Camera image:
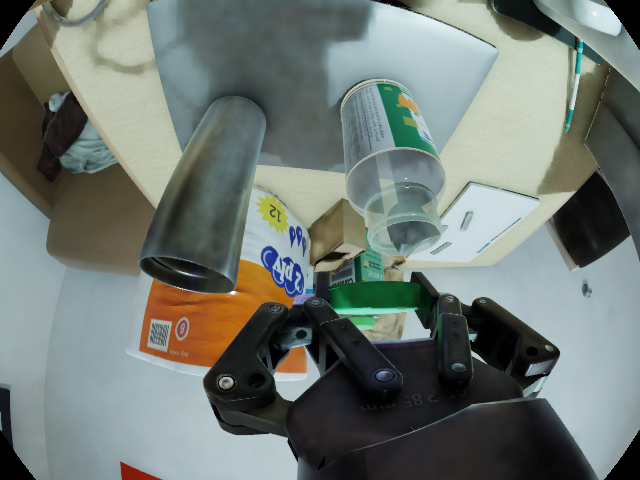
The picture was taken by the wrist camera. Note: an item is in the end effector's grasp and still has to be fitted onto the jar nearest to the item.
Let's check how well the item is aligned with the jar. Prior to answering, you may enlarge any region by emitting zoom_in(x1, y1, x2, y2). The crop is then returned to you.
zoom_in(270, 130, 510, 370)
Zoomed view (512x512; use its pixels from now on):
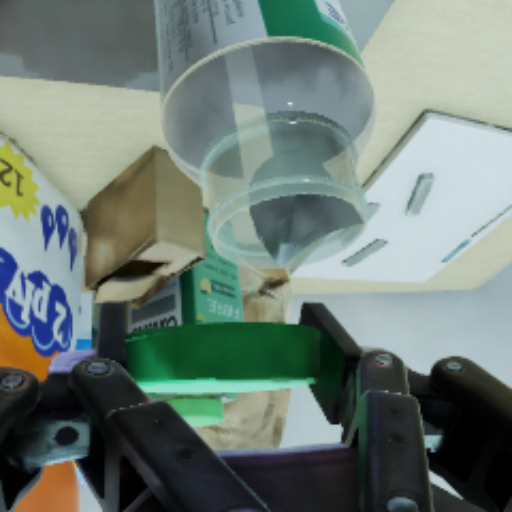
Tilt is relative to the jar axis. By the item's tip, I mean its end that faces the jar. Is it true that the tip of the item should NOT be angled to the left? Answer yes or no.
no
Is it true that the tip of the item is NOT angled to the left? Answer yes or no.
yes
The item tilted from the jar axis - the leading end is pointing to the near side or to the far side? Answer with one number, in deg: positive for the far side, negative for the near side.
-9
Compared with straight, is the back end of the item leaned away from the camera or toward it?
Away from the camera
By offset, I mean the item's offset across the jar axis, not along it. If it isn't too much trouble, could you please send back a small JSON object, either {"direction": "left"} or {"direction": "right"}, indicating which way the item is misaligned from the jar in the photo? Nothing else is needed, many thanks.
{"direction": "left"}
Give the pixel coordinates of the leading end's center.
x=219, y=340
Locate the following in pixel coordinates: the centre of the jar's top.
x=290, y=235
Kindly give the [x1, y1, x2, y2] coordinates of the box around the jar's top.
[211, 191, 367, 269]
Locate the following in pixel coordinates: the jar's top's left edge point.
x=211, y=245
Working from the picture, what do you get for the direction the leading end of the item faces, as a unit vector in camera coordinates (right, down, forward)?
[0.02, -0.94, 0.34]
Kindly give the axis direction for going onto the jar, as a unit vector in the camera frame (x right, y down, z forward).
[0.02, -0.88, 0.48]
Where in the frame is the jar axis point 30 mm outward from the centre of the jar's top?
x=302, y=323
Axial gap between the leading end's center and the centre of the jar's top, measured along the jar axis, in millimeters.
34 mm
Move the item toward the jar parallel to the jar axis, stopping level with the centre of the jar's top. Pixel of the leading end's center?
x=212, y=236
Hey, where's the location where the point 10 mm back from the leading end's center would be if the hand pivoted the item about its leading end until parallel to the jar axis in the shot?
x=220, y=373
